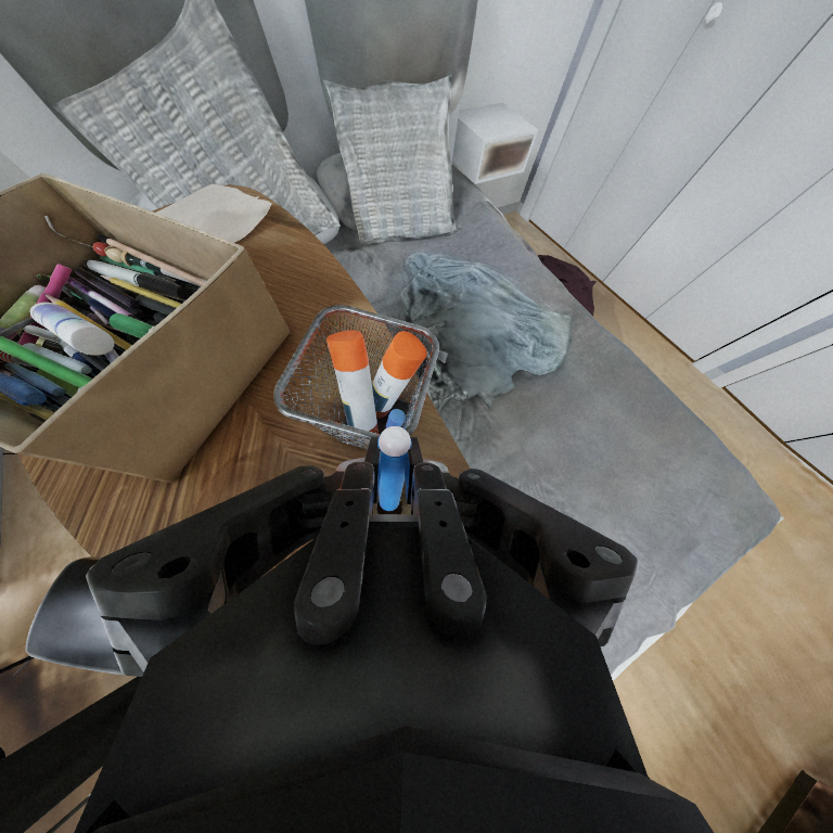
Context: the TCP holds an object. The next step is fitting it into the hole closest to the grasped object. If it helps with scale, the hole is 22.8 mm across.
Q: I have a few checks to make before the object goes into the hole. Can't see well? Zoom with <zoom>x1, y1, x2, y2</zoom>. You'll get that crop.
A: <zoom>340, 440, 450, 550</zoom>
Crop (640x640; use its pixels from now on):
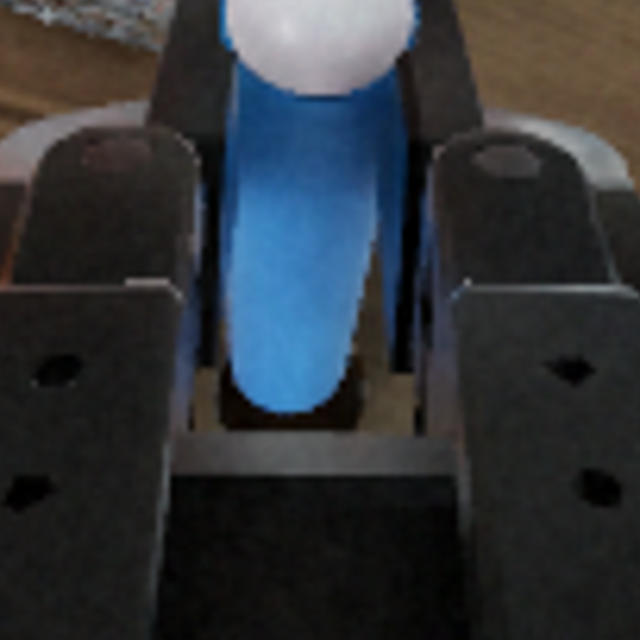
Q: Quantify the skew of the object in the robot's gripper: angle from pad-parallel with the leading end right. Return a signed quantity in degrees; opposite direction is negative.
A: -1
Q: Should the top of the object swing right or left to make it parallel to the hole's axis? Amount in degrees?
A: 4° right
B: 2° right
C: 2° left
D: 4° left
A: C
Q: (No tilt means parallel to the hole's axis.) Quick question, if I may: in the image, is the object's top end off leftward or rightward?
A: It is off 2° rightward.
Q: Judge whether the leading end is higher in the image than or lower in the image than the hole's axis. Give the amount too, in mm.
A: higher, 4.7 mm
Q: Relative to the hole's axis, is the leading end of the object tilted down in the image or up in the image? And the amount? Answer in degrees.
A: down, 14°
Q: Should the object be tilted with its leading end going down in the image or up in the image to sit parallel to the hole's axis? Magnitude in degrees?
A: up, 14°
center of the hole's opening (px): [288, 387]
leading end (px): [289, 352]
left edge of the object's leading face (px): [230, 351]
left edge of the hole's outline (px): [210, 387]
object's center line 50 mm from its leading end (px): [301, 217]
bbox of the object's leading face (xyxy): [230, 294, 347, 414]
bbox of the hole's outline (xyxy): [210, 306, 366, 472]
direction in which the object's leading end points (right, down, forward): [-0.12, 0.60, 0.79]
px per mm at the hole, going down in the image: 7.3
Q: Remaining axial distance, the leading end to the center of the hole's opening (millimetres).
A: Unclear when looking along the axis: roughly 0 to 14 mm. A side view would settle it.
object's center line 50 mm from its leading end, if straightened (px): [281, 320]
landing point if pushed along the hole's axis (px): [289, 354]
